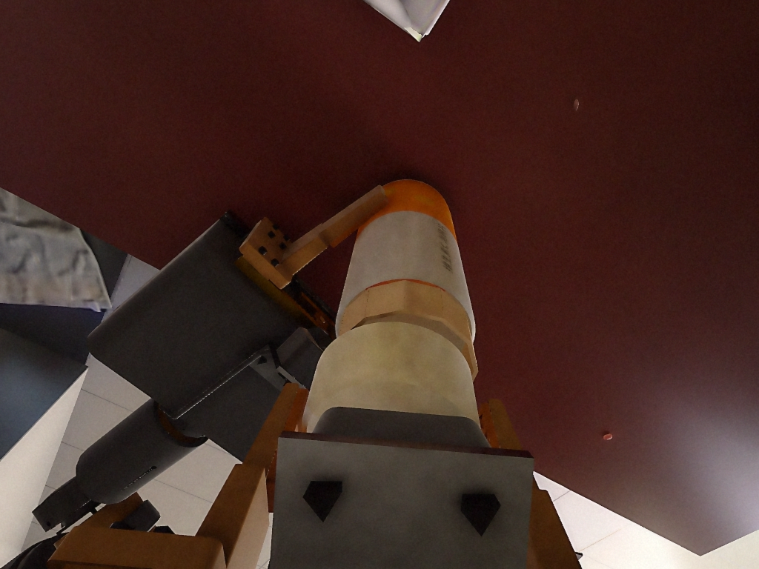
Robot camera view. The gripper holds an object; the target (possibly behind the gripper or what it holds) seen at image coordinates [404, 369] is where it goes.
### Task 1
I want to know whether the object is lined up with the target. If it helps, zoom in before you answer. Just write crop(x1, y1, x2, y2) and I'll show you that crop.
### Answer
crop(240, 210, 580, 550)
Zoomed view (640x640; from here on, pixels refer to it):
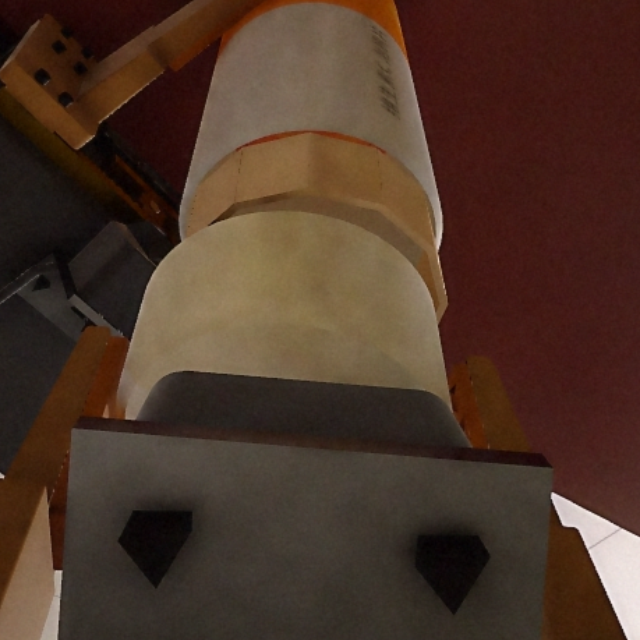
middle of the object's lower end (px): (287, 330)
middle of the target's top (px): (308, 301)
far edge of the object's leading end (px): (285, 430)
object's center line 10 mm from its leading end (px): (284, 373)
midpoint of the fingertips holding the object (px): (284, 376)
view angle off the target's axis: 42°
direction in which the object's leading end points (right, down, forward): [0.06, -0.50, 0.86]
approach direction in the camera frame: [0.06, -0.51, 0.86]
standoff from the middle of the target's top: 2 mm
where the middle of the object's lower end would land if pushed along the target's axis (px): (287, 320)
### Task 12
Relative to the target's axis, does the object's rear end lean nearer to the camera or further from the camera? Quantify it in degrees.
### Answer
1° nearer
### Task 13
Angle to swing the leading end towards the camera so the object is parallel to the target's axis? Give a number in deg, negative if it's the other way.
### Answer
1
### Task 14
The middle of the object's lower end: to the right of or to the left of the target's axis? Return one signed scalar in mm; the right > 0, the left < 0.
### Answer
-4
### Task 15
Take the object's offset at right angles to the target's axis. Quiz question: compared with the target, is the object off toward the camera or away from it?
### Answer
Away from it
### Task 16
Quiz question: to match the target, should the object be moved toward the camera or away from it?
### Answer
Toward it
